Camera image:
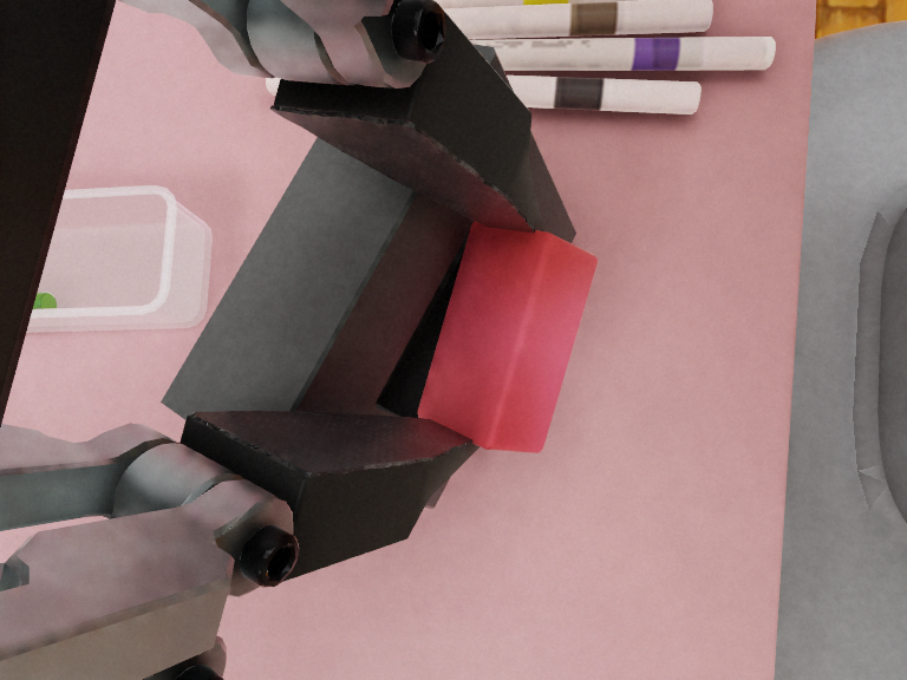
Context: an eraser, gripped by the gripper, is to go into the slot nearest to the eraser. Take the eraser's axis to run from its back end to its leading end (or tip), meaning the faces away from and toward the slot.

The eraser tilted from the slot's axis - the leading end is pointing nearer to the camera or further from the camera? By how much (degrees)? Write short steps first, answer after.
If it were straight, the eraser would be seen about 61° from end-on
It's seen about 45° from end-on
Its back end leans 61 - 45 = 16° nearer to the camera, so its leading end points further from the camera
Final answer: further, 16°

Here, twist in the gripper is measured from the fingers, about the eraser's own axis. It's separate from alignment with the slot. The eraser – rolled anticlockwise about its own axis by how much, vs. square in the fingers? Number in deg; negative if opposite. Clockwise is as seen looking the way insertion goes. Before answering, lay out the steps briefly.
Across its leading end, its midline runs from (442, 420) to (497, 230)
Square in the fingers, that would run from (442, 420) to (497, 229)
So it's rolled about 0°
Final answer: 0

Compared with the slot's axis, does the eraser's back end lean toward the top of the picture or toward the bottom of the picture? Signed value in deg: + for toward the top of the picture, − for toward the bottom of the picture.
5

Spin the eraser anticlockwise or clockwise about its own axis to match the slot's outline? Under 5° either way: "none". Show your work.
Across its leading end, its midline runs from (442, 420) to (497, 230)
Matched to the slot, that would run from (425, 415) to (512, 240)
So it's rolled about 15° anticlockwise
Final answer: clockwise
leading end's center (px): (469, 325)
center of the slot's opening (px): (452, 320)
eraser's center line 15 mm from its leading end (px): (525, 341)
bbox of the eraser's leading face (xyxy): [413, 217, 521, 423]
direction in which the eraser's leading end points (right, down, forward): [-0.66, -0.21, 0.72]
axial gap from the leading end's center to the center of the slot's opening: 4.3 mm
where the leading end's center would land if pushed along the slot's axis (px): (452, 318)
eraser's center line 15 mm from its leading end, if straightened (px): (533, 352)
